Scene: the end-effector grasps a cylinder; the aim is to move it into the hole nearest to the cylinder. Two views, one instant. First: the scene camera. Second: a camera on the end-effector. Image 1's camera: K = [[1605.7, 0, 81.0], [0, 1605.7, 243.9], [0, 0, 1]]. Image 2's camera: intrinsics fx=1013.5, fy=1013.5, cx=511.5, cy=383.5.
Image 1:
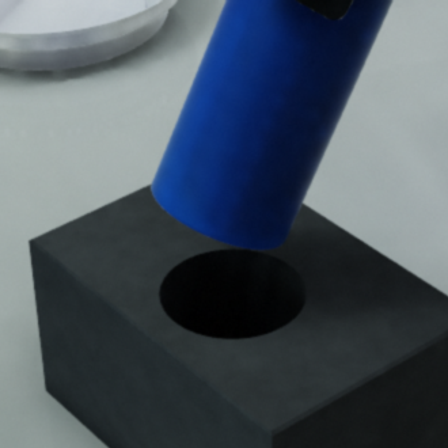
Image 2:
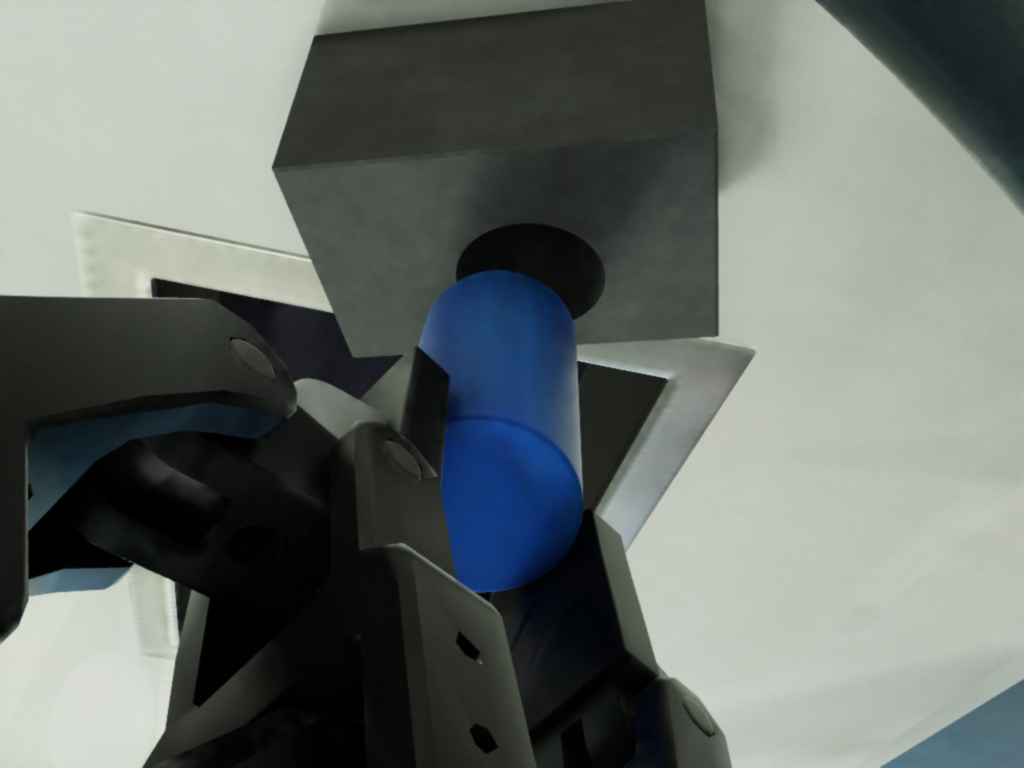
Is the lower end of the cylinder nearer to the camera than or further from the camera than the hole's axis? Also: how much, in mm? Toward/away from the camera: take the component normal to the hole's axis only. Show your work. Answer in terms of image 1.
Image 1: leading end at [217, 213], hole at [232, 292]
Image 2: leading end at [499, 341], hole at [530, 278]
Let g be the gap along the axis, d the offset away from image 1's camera, and s the offset to the right in image 1
s ≈ -2.6 mm
In image 1 it looks 16.3 mm out along the axis: 0.79 g + 0.61 d = 16.3
In image 2 it looks -5.1 mm across the axis (right is positive): -0.89 d + 0.46 s = -5.1
Solving: g = 17.2 mm, d = 4.4 mm
Answer: 4.4 mm further
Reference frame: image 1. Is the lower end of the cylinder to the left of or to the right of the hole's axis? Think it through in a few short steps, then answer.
Leading end at [217, 213], hole at [232, 292]
Gap along the axis ≈ 17.2 mm
Pushed straight in, it lands at [219, 280]
Its miss has a component of 12.5 px to the left
Scale that way ≈ 4.8 px/mm
Offset = 12.5 / 4.8 = 2.6 mm
Answer: left
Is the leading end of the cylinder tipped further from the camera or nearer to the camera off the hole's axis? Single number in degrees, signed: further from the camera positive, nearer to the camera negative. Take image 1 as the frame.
-12
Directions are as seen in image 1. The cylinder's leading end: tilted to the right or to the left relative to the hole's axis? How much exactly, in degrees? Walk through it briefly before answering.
Leading end at [217, 213]
30 mm back along its center line: [274, 81]
If it were straight, that would be at [214, 85]
The difference has a component of 61.0 px to the right
At about 5.16 px/mm, that's 61.0 / 5.16 = 11.8 mm
Its tail end leans asin(11.8 / 30) = 23° that way, so its leading end points to the left
Answer: 23° left
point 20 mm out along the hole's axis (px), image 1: [230, 213]
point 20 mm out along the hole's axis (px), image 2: [525, 352]
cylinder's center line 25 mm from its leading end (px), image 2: [493, 397]
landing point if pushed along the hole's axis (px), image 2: [505, 278]
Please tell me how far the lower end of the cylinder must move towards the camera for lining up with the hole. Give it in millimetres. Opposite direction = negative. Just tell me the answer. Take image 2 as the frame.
0.4
